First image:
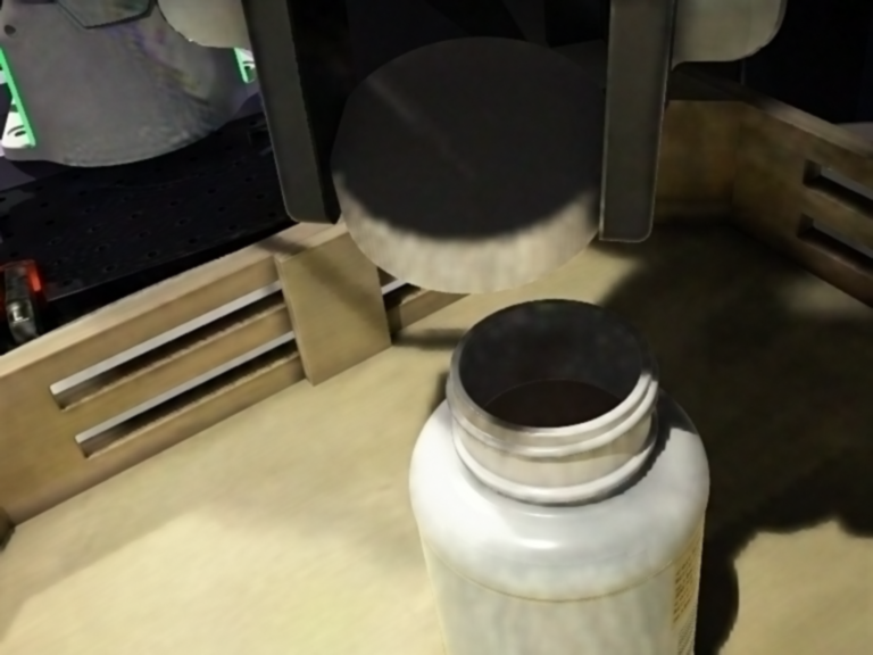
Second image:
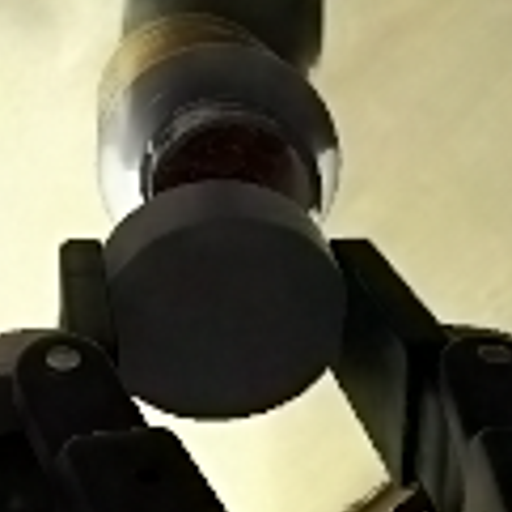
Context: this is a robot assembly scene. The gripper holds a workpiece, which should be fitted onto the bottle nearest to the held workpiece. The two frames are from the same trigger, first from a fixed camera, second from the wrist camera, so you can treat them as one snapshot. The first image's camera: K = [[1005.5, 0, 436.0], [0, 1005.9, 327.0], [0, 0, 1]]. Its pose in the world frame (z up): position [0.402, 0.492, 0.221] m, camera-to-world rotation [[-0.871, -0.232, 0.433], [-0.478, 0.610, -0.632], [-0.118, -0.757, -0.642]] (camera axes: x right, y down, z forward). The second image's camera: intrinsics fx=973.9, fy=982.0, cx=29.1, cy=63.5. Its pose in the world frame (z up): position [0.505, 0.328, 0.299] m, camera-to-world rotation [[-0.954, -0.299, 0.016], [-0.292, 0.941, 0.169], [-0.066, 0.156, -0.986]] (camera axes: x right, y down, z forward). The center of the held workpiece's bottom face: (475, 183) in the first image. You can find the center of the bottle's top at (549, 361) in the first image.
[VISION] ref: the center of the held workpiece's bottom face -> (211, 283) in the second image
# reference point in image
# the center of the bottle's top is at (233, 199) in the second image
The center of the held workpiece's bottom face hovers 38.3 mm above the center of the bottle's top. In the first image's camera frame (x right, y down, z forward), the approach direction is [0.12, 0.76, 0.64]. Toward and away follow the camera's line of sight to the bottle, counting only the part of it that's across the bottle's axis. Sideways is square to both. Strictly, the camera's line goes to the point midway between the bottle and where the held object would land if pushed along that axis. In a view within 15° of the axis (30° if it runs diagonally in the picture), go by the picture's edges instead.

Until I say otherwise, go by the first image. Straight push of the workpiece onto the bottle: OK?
No. Tilt the workpiece's tail end 16 degrees away from the camera, pivoting on its leading end. Move the workpiece 9 mm right and 1 mm away from the camera. Then guide it straight on.
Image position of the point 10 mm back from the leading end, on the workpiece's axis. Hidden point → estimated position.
(470, 136)
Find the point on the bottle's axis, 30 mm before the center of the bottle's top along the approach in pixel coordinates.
(540, 218)
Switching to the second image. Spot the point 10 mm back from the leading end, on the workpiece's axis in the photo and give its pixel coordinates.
(222, 322)
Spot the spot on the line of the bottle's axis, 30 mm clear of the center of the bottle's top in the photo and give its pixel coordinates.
(257, 249)
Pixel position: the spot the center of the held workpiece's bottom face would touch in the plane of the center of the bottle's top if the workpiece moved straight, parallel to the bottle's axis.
(189, 213)
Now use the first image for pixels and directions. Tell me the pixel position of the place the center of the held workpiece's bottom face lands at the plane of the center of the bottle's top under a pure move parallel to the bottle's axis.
(495, 371)
